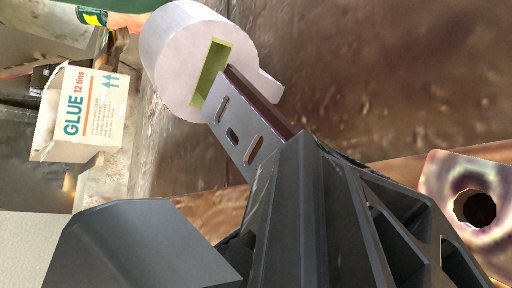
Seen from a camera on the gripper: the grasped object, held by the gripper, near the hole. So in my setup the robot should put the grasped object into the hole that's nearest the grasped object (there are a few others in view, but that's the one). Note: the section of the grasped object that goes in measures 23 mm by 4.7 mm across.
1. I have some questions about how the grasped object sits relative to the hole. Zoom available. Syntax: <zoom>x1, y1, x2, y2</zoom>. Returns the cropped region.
<zoom>100, 20, 300, 220</zoom>
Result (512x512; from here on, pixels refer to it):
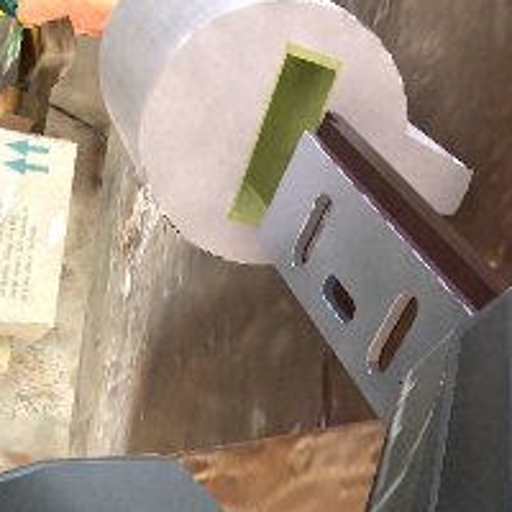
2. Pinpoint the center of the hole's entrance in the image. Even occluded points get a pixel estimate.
(283, 142)
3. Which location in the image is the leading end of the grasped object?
(296, 177)
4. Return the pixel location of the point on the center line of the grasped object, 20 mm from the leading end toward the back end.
(352, 244)
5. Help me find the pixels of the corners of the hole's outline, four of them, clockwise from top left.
(287, 53), (337, 70), (279, 222), (230, 211)
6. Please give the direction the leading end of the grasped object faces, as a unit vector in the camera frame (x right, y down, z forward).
[-0.47, -0.58, 0.67]
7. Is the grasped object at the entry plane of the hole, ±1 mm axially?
no
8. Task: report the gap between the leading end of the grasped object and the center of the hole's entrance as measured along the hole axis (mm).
10.4
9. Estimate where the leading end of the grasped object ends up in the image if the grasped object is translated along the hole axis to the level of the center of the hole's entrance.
(275, 152)
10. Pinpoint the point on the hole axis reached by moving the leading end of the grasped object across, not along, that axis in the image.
(304, 165)
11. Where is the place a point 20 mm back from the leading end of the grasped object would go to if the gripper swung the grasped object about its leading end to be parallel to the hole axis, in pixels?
(344, 233)
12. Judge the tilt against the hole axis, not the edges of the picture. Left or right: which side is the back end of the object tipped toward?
Right
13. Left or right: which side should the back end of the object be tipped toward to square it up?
Left
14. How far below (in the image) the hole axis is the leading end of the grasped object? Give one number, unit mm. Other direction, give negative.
1.6
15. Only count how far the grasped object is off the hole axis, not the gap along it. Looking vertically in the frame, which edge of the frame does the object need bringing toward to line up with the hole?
The top edge
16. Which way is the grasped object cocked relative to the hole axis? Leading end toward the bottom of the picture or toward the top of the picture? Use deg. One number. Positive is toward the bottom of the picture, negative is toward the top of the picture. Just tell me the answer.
-6
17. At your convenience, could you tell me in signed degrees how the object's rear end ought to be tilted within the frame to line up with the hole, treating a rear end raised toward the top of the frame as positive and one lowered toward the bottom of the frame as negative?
+6°
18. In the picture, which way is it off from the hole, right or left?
left
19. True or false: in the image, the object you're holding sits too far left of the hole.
True
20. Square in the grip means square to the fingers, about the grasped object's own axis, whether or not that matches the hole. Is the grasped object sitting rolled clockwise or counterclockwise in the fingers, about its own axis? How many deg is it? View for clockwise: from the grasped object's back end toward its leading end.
1° counterclockwise
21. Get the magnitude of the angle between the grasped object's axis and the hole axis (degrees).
7
